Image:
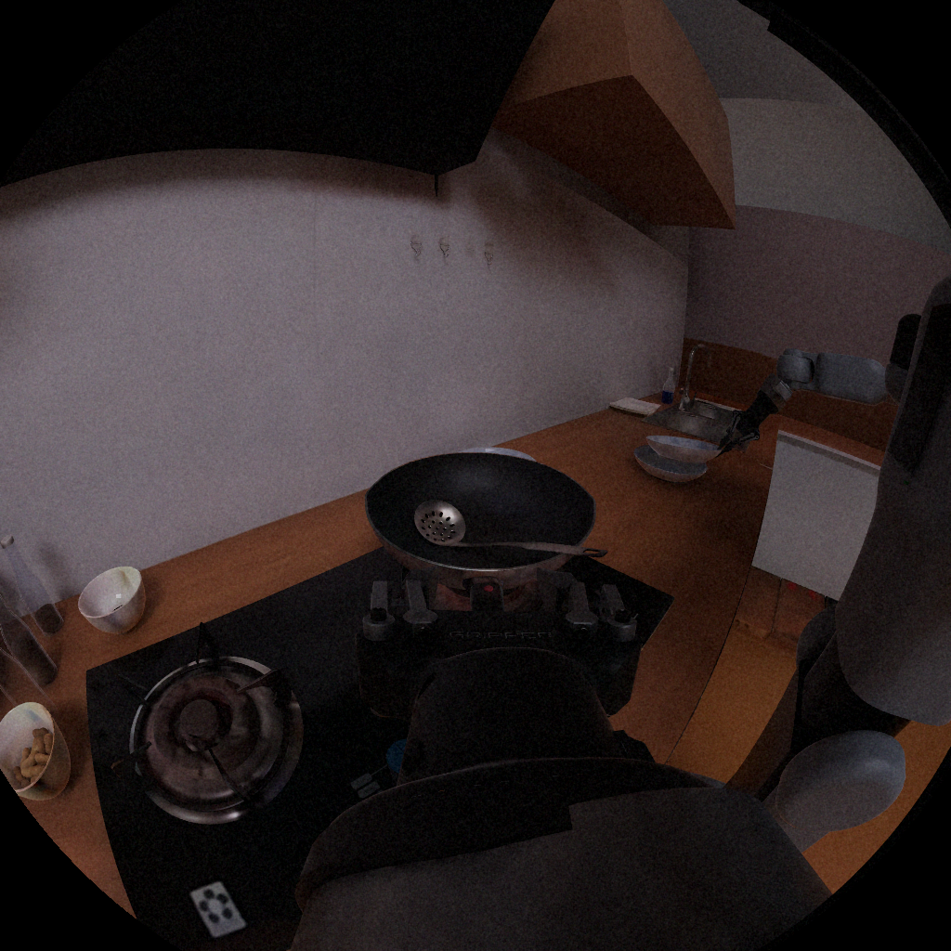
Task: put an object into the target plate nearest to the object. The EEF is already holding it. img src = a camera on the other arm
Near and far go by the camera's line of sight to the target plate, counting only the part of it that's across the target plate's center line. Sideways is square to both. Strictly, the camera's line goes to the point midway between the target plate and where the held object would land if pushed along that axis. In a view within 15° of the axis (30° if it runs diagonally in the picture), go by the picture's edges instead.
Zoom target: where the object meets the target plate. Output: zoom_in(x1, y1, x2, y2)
zoom_in(630, 390, 790, 550)
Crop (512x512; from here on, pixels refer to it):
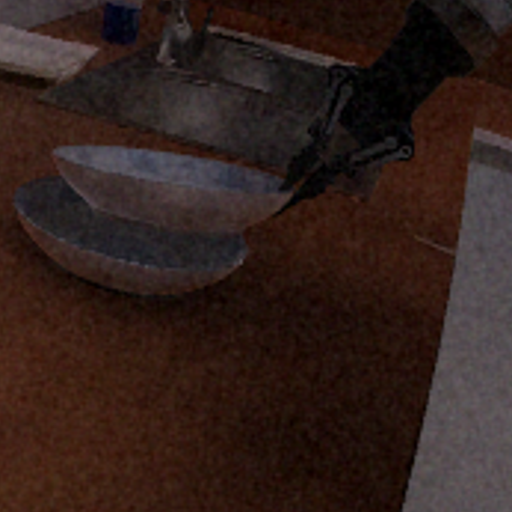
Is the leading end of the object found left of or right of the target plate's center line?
right
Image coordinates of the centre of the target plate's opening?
(131,219)
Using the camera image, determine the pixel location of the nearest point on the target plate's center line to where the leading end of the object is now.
(134,204)
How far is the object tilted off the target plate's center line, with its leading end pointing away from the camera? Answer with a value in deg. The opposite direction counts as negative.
-8.7
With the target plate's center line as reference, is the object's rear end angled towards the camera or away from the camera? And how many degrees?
away, 8.7°
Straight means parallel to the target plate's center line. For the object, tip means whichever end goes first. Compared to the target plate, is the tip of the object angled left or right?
Right.
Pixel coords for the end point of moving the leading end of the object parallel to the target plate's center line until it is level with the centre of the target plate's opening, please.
(163,233)
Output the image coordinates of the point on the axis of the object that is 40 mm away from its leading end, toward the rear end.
(173,168)
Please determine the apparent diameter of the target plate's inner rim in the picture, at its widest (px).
234 px
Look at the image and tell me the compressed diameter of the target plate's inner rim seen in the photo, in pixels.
76 px
